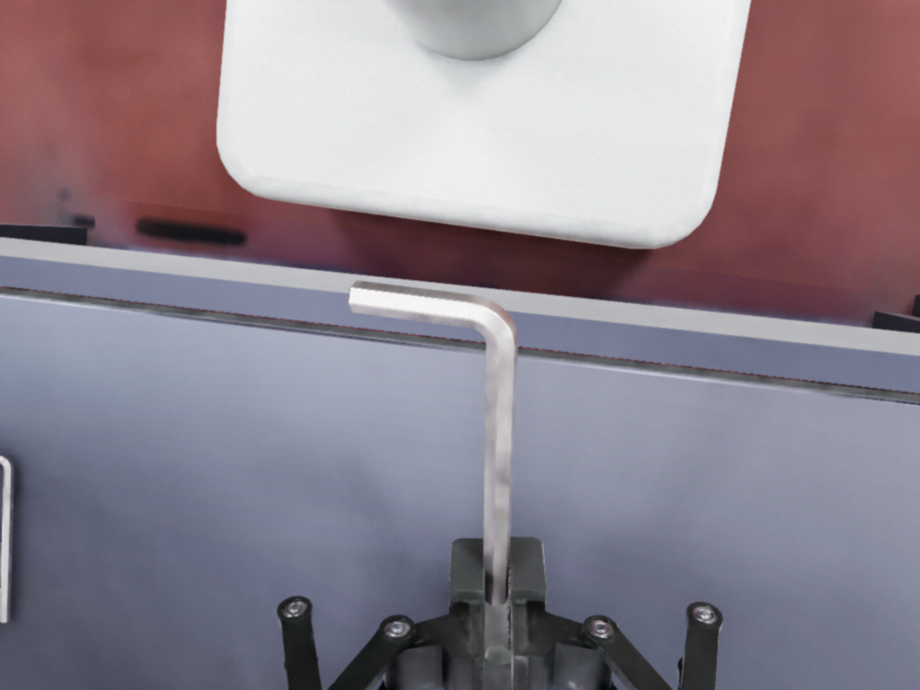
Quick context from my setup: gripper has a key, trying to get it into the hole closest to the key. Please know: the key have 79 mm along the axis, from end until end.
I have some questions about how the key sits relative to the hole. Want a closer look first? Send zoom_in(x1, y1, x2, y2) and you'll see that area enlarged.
zoom_in(340, 420, 610, 690)
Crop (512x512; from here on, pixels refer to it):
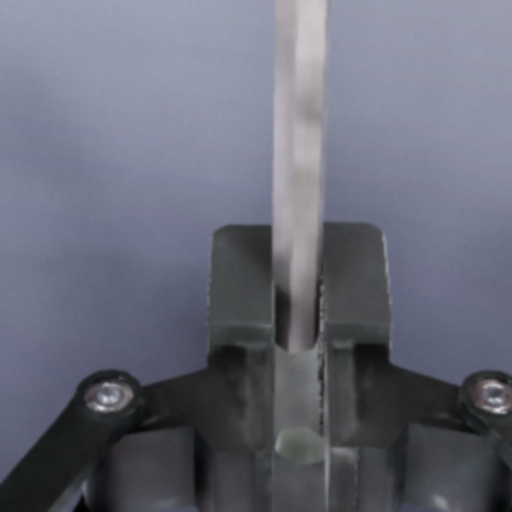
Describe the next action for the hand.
Tilt the key's back end 2.9° right and 11.9° away from the camera, pivoting on its leading end. Move the key 0.0023 m right and 0.0048 m away from the camera. Then push it straight in.
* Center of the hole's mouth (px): [301, 445]
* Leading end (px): [295, 336]
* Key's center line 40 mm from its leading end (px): [301, 90]
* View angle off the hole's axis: 47.6°
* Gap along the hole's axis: 0.0213 m
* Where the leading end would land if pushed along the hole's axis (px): [281, 470]
